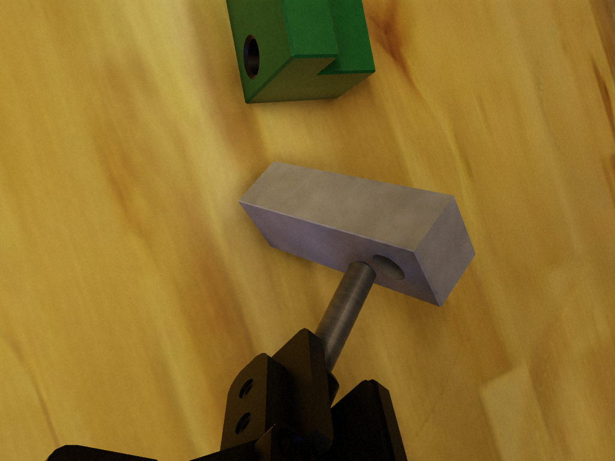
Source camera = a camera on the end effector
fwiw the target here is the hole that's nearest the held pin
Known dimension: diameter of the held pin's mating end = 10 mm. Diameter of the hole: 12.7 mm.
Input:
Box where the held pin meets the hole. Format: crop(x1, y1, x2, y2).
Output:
crop(260, 210, 420, 370)
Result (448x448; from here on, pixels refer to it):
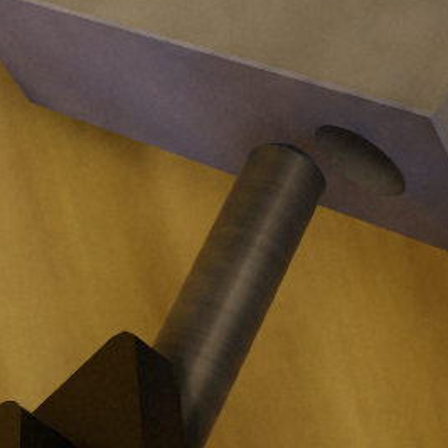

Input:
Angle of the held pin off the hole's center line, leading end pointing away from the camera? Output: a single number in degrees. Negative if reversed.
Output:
+8

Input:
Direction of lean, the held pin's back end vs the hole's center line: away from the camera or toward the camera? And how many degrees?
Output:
toward, 8 degrees

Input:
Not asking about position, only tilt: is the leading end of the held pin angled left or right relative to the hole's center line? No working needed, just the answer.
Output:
left

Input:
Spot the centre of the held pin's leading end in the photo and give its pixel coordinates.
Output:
(291, 161)

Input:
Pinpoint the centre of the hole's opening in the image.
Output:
(359, 161)

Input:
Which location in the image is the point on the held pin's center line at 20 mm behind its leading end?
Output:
(224, 298)

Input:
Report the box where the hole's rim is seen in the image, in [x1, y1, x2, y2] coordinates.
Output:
[314, 125, 405, 196]

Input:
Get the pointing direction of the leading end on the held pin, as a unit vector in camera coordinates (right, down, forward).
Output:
[0.43, -0.74, 0.51]

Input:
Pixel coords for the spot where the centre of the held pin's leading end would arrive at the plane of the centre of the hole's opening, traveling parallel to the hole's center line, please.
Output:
(314, 130)

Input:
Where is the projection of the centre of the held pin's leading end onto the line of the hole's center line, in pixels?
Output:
(337, 192)

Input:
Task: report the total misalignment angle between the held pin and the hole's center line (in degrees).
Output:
12 degrees
